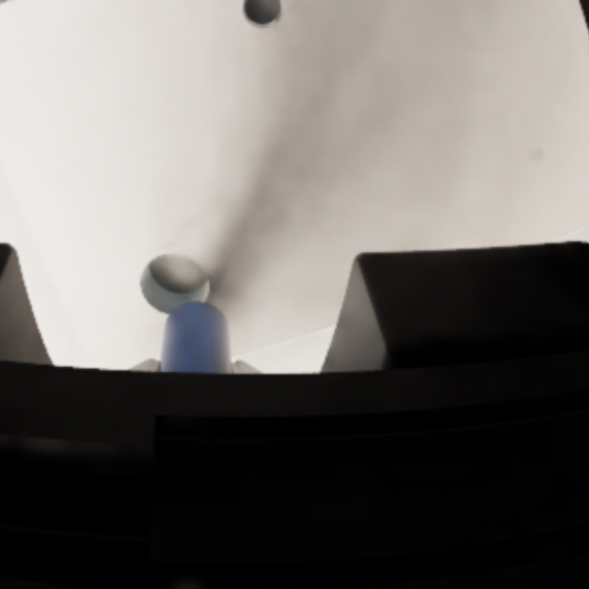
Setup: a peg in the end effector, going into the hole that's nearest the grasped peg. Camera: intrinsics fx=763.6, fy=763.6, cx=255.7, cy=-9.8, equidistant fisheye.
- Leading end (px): [196, 329]
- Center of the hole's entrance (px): [174, 284]
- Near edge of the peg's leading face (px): [203, 301]
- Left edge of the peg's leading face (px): [164, 323]
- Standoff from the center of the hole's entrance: 9.4 mm
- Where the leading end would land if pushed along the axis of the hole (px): [199, 313]
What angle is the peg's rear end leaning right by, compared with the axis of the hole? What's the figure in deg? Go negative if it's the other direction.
+3
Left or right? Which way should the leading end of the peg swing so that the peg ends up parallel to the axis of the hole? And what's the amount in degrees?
3° right
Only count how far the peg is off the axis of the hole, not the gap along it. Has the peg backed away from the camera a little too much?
Yes
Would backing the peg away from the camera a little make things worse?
Yes
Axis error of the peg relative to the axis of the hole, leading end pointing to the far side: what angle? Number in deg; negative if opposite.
+2
